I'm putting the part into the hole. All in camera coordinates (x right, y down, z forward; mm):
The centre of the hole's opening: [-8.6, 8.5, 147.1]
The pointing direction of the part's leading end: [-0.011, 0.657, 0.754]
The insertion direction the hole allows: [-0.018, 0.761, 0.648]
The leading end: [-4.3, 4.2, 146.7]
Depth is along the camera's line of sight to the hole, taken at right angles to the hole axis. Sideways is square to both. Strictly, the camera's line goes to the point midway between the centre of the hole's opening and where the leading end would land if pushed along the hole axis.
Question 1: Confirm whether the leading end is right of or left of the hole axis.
right
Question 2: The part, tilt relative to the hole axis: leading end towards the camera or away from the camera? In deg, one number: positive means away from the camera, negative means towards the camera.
8
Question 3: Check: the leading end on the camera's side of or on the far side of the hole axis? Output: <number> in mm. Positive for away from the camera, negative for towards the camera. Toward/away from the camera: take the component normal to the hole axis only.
2.3
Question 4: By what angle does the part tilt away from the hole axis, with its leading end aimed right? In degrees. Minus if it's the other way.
1
